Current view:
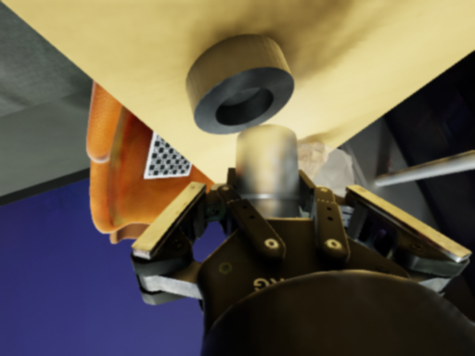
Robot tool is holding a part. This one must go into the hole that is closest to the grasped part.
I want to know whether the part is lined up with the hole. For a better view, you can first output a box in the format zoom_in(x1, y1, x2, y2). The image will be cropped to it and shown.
zoom_in(170, 20, 390, 240)
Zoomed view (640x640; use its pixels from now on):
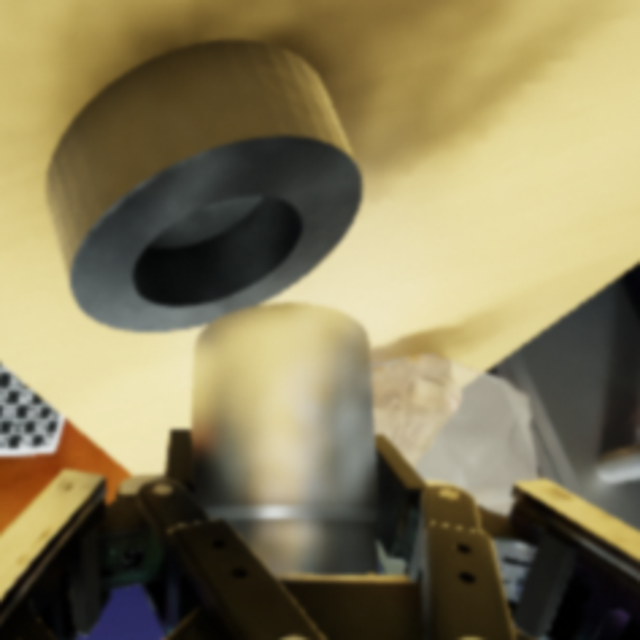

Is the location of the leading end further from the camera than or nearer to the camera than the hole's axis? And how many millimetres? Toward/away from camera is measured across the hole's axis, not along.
Further, 3.6 mm

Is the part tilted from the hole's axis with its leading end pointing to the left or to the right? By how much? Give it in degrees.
Right, 18.1°
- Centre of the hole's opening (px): (217,259)
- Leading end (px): (279,334)
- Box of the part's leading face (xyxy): [200, 298, 360, 360]
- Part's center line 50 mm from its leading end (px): (281,494)
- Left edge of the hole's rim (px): (138,293)
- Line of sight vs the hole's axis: 61.0°
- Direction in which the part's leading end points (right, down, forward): [0.01, -0.99, 0.16]
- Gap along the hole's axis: 29.5 mm
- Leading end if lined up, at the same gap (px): (247,342)
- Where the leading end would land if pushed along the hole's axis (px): (248,252)
